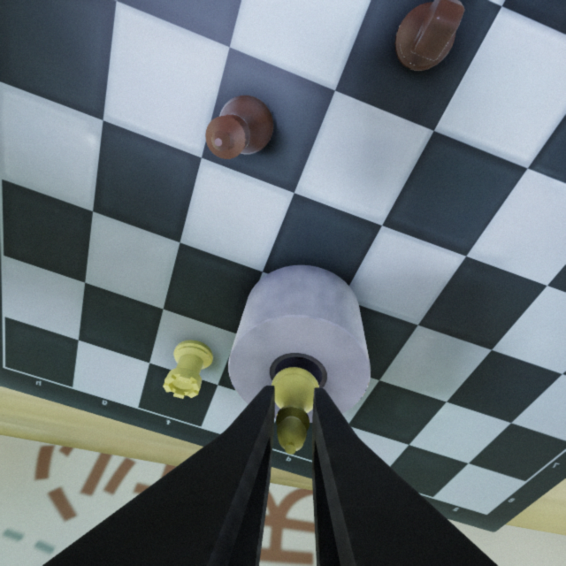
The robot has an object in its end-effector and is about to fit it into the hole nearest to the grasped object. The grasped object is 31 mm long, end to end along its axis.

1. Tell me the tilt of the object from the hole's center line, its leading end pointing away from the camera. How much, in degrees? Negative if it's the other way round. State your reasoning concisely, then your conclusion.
If it were straight, the object would be seen about 45° from end-on
It's seen about 28° from end-on
Its rear end leans 45 - 28 = 17° closer to the camera, so its leading end points farther from the camera
=> 17
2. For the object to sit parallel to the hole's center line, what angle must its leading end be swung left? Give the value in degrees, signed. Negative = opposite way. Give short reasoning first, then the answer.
Leading end at (295,388)
30 mm back along its center line: (293,442)
If it were straight, that would be at (290,468)
The difference has a component of 1.7 px right
At about 3.71 px/mm, that's 1.7 / 3.71 = 0.5 mm
Its rear end leans asin(0.5 / 30) = 1° that way, so its leading end points left
=> -1
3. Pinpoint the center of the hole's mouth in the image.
(298,374)
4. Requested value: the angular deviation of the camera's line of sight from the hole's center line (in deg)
43
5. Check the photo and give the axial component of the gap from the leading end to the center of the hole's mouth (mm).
6.9
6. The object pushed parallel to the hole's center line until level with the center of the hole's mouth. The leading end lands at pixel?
(296,374)
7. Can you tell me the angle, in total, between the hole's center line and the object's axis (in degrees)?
18
